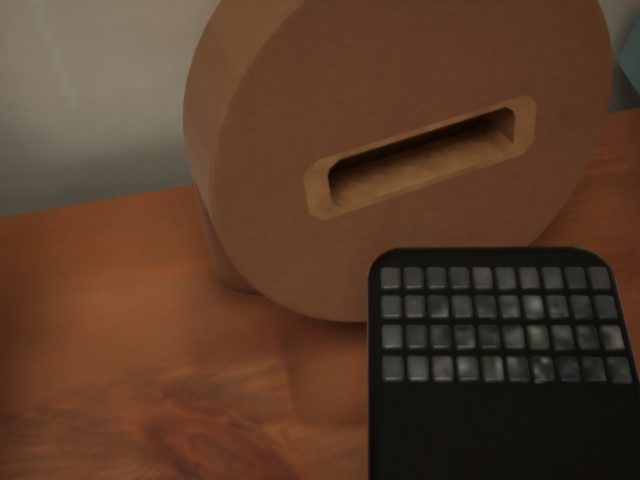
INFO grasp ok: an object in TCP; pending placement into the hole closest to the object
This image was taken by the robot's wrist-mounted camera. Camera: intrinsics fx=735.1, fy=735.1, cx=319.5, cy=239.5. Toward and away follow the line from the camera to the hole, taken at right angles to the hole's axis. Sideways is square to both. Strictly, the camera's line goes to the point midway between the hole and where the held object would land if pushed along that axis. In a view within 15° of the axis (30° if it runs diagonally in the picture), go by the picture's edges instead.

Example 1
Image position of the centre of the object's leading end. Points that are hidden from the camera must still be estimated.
[484, 257]

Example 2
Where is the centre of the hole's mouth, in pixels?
[424, 157]

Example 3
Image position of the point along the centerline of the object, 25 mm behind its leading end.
[494, 349]

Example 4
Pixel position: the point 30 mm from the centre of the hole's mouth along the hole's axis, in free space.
[476, 215]

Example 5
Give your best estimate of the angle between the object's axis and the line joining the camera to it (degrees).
57

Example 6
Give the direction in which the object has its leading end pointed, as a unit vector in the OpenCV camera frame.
[0.03, -0.82, 0.58]

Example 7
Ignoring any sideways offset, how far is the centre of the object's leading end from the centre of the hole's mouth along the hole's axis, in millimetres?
43.8 mm

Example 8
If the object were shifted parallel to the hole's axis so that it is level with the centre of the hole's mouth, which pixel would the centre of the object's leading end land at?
[407, 166]

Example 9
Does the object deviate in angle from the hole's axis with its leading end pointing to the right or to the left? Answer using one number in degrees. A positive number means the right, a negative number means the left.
27

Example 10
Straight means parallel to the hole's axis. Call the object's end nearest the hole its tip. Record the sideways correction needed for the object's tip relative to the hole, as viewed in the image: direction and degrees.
Left, 27°

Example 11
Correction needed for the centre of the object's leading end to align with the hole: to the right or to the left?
Right

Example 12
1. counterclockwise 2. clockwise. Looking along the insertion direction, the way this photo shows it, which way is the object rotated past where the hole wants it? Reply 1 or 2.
2

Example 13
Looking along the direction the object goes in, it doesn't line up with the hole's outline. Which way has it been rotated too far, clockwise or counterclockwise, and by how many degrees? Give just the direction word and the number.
clockwise 2

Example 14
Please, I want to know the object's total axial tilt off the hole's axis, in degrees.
27
